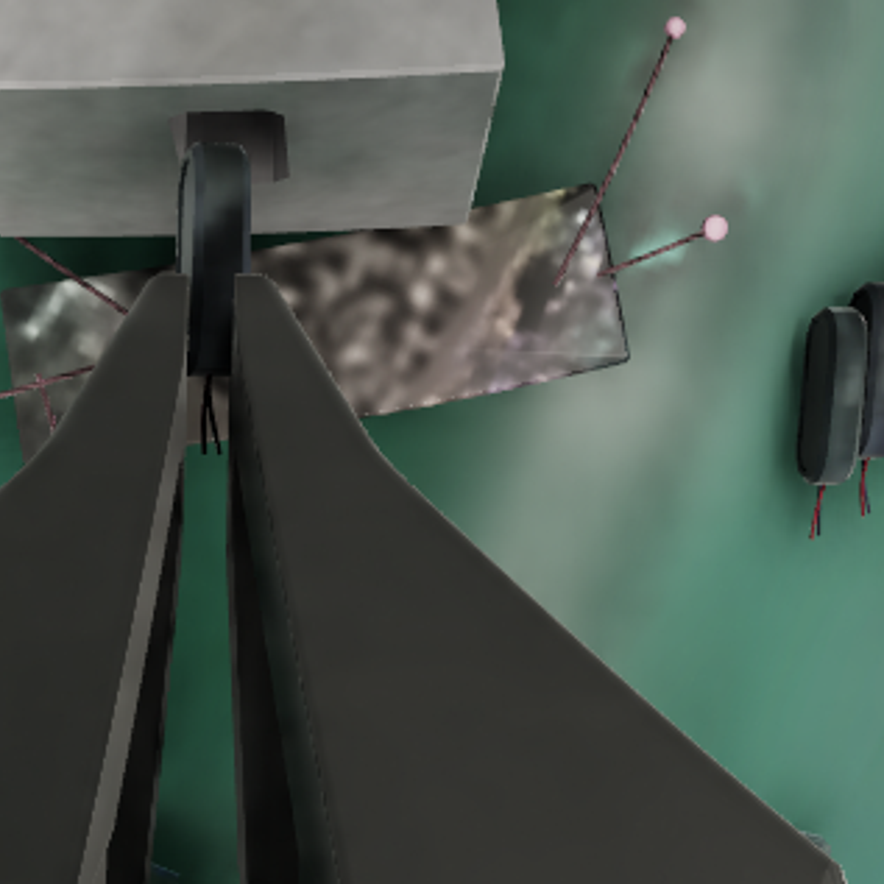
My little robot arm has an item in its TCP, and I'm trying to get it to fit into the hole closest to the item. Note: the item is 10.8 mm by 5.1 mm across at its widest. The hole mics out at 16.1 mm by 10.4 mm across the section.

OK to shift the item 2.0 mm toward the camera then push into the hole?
Not yet. That move goes the wrong way. Tilt the item's back end 11 degrees toward the camera, pivoting on its leading end. Roll it 16 degrees counterclockwise, as seen from its back end. Shift the item 2.0 mm away from the camera. Then guide it straight in.
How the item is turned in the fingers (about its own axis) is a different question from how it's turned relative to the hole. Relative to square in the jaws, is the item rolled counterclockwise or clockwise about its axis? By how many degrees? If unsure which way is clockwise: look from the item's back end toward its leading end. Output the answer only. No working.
10 degrees clockwise
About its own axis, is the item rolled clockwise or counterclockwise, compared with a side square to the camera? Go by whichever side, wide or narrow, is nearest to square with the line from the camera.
Clockwise
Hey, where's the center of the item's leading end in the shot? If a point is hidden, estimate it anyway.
(213, 144)
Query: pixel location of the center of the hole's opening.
(231, 149)
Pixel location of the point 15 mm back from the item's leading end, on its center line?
(210, 304)
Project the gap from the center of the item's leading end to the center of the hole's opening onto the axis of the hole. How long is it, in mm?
0.4 mm
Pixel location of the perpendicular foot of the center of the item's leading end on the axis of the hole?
(231, 153)
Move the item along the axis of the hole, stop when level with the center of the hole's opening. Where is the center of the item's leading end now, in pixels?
(214, 140)
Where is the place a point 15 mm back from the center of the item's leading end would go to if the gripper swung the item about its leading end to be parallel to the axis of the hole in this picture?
(211, 297)
